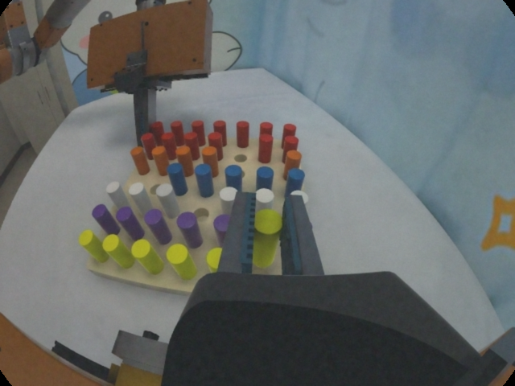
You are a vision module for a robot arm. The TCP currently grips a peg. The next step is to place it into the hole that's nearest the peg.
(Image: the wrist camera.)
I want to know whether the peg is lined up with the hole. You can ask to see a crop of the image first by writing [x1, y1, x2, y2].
[210, 210, 310, 310]
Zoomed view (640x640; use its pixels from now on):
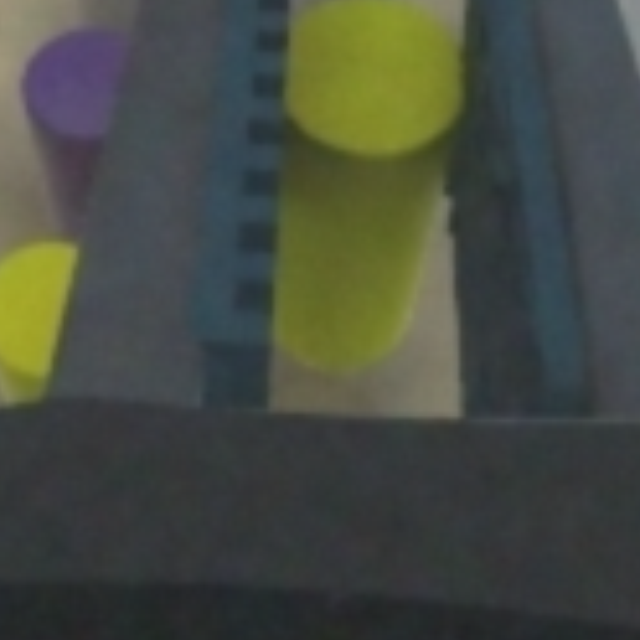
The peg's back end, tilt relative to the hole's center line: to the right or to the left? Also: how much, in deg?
0 deg
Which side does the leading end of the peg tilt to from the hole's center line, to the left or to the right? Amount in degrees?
0 deg
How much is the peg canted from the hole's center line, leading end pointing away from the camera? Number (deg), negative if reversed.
0
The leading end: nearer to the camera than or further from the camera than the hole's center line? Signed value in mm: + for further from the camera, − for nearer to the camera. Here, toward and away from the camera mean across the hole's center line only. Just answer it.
4.1
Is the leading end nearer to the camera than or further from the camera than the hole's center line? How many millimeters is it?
further, 4.1 mm
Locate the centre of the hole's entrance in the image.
[318, 431]
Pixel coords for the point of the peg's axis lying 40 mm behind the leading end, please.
[370, 71]
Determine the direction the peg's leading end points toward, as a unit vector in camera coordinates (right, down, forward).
[-0.04, 0.67, 0.74]
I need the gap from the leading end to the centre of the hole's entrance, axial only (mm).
25.0 mm
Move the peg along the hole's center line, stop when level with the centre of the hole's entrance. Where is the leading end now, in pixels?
[323, 398]
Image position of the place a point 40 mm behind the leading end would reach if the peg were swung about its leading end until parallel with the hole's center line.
[368, 67]
